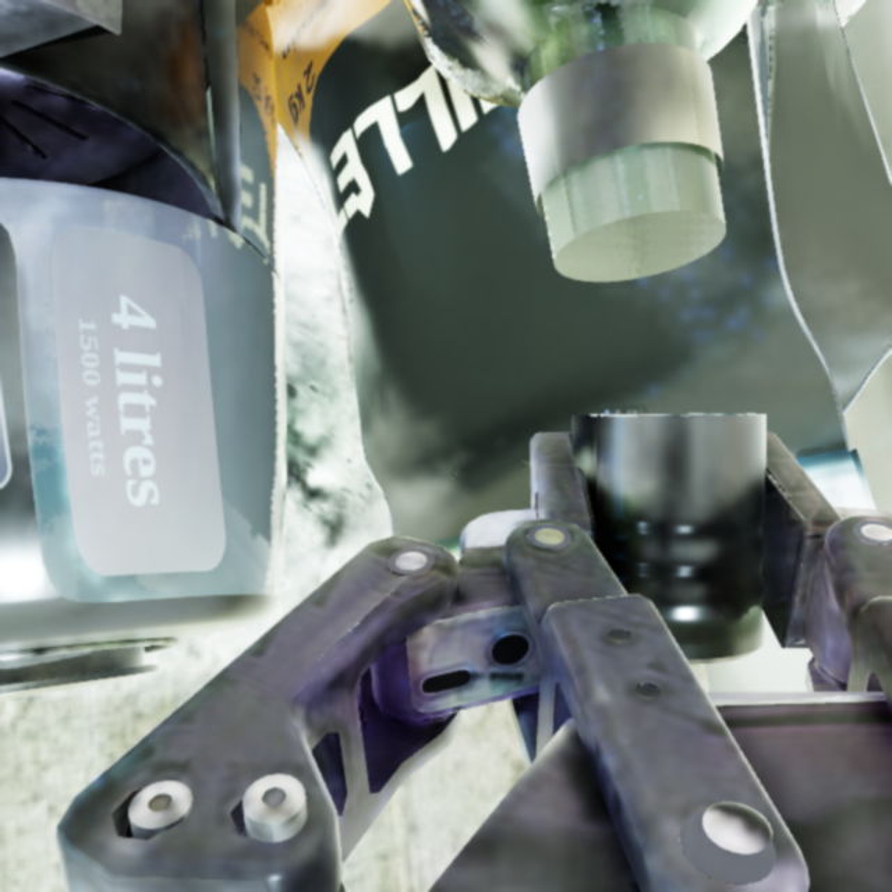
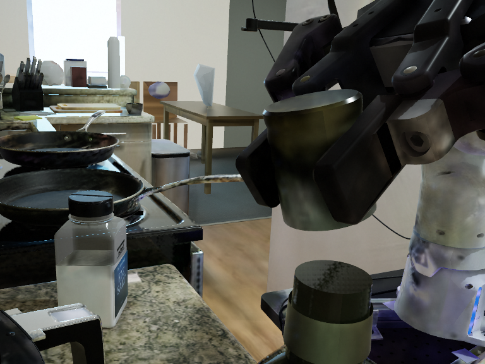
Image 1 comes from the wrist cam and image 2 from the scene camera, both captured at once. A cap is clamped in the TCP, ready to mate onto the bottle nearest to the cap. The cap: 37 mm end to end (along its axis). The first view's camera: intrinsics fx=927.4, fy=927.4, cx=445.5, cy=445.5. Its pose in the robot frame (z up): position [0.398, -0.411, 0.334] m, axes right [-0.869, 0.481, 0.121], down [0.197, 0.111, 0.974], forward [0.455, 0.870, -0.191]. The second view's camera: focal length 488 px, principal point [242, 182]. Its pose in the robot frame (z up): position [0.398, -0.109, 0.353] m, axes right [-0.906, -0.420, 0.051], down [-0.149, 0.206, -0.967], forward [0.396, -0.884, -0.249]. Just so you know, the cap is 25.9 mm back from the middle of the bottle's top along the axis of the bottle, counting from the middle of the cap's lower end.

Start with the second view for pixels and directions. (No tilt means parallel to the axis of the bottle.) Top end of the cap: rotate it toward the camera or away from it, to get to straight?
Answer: Away
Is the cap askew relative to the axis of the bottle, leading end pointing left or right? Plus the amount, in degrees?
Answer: 13.6 degrees right
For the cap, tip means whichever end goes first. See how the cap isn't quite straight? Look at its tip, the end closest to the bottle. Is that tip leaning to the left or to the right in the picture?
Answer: Right
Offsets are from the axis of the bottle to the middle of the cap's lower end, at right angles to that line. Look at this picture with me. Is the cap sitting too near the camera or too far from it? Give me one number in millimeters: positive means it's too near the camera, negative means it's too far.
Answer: +7 mm
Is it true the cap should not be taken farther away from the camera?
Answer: No
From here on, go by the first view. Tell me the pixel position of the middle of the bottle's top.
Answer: [638, 249]
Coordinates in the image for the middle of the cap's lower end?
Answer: [666, 414]
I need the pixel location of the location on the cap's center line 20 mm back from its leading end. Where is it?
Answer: [666, 536]
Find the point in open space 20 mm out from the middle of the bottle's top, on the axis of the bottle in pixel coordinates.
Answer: [659, 368]
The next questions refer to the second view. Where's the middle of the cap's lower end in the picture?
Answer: [328, 211]
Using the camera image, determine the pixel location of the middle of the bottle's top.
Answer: [333, 275]
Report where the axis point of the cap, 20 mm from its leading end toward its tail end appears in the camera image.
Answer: [319, 153]
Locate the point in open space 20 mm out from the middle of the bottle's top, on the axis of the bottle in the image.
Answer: [338, 222]
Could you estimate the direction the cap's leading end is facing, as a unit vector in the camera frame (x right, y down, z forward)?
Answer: [0.20, 0.93, 0.29]
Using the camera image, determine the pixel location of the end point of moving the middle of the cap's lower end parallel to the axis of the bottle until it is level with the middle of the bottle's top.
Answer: [321, 282]
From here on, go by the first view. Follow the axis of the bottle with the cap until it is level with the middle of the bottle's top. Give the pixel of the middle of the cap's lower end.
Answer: [641, 266]
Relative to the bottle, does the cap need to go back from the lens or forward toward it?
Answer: Forward toward the lens, 8 mm.
